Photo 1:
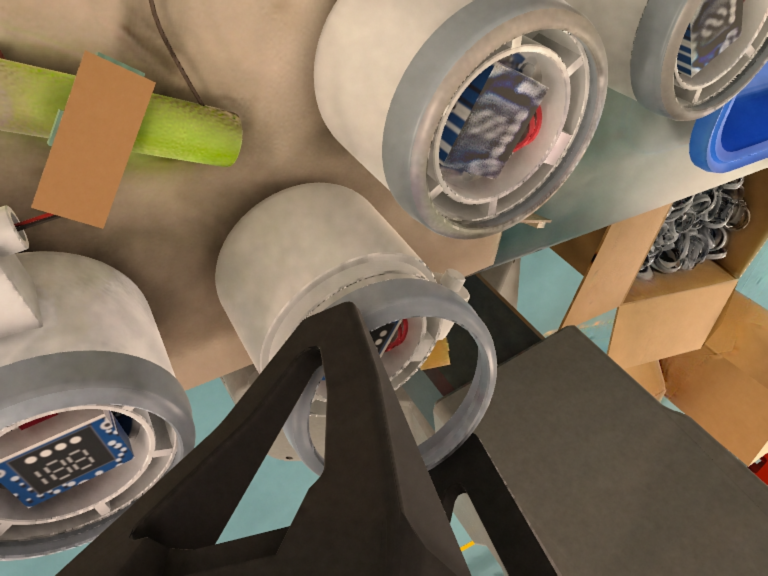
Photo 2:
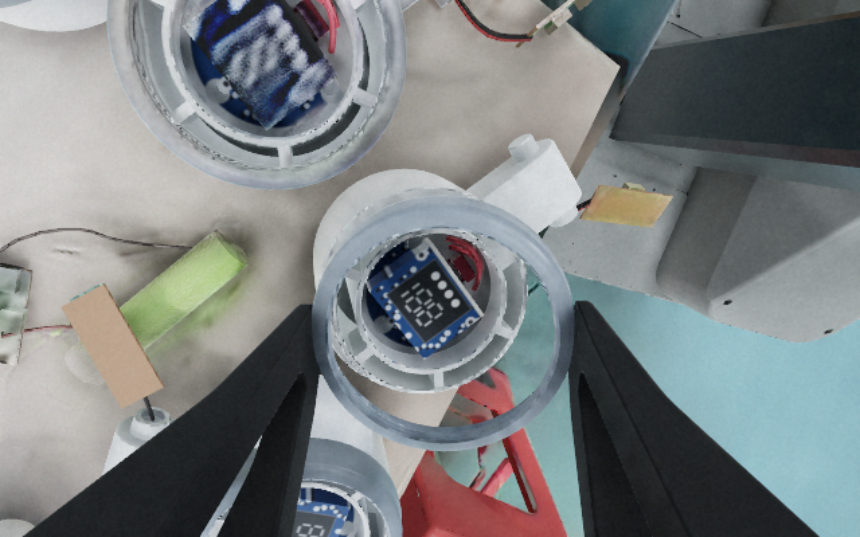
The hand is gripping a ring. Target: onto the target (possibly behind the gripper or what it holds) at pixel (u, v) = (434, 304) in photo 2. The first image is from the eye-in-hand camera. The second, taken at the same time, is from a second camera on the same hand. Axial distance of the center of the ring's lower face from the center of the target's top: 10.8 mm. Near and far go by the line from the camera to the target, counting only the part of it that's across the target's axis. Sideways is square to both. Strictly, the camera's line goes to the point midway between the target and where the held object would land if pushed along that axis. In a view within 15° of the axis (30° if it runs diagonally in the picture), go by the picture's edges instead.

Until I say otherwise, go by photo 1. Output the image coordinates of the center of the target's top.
(367, 353)

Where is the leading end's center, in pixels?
(386, 379)

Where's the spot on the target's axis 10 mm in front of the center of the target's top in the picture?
(385, 377)

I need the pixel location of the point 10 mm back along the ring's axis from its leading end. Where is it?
(401, 400)

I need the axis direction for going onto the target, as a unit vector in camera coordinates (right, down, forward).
[-0.49, -0.59, 0.63]

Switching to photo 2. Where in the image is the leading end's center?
(442, 321)

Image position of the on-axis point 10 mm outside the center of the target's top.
(443, 319)

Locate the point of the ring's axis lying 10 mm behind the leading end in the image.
(441, 338)

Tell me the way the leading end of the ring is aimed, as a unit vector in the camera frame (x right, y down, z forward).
[0.06, -0.28, 0.96]

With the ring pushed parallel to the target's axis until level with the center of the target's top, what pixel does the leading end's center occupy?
(432, 305)

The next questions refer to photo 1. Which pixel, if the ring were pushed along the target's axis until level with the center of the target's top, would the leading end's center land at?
(367, 352)

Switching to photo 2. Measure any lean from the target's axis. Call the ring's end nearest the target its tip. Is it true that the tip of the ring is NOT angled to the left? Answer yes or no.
yes

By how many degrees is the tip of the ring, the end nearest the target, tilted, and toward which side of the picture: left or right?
16° to the right

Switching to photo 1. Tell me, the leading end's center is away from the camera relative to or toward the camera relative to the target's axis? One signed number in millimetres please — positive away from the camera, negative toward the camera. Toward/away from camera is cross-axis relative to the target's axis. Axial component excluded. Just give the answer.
0
